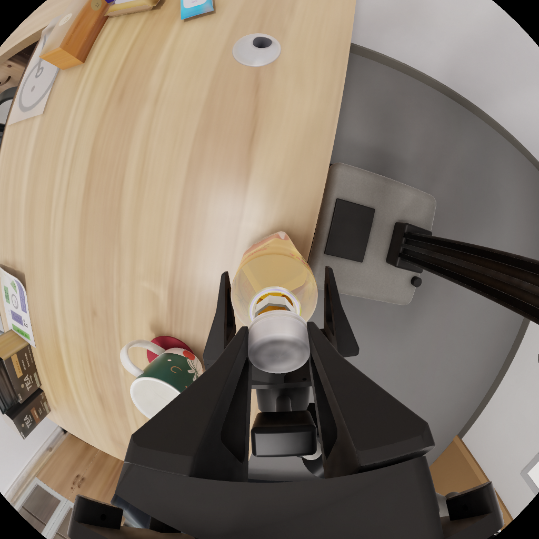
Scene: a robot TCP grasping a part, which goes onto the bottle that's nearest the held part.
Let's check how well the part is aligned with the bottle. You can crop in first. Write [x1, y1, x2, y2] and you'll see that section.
[220, 270, 320, 370]
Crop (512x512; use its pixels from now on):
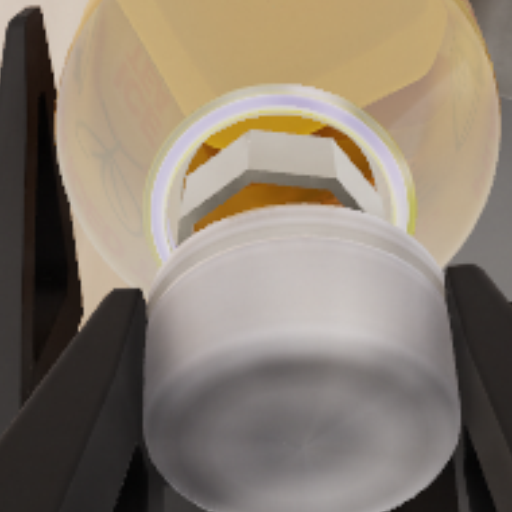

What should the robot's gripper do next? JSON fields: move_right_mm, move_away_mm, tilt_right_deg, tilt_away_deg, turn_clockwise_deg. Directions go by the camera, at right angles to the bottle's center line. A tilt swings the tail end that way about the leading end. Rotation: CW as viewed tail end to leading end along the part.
{"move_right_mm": -1.8, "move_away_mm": -0.1, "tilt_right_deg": 0, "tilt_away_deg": -18, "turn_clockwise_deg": 0}

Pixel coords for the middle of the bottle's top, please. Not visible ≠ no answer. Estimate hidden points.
(279, 270)

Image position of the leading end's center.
(298, 319)

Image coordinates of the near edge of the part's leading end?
(296, 203)

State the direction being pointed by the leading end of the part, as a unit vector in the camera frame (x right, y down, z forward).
[0.00, -0.51, 0.86]

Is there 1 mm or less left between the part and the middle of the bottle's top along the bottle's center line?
no

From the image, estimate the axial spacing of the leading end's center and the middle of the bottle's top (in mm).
10.9 mm

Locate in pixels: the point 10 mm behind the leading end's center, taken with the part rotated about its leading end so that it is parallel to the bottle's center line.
(300, 370)

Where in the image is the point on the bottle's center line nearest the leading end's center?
(280, 318)

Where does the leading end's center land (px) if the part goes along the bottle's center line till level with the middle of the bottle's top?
(296, 271)
